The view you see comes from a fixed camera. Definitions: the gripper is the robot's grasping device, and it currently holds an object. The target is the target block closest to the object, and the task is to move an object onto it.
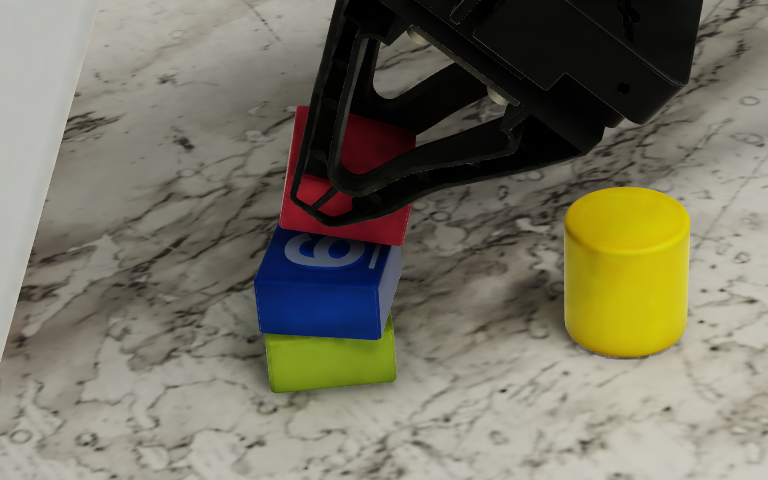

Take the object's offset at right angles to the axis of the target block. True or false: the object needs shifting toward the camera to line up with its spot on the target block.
True
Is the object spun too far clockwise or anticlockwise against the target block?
anticlockwise
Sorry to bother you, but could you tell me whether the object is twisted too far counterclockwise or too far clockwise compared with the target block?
Counterclockwise
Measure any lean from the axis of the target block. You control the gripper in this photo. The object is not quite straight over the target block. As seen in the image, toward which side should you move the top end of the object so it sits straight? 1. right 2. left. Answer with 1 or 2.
2
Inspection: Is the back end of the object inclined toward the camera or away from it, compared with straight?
The back end is inclined 6° toward the camera.
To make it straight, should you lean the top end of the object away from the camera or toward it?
away
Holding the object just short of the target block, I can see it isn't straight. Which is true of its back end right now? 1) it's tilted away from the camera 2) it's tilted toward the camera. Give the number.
2
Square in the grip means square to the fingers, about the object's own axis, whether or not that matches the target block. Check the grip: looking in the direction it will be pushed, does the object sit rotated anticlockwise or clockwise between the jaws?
It sits rotated anticlockwise between the jaws.
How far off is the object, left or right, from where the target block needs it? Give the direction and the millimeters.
5 mm right
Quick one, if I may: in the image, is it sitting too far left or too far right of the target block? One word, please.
right
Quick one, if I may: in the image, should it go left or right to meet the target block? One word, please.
left
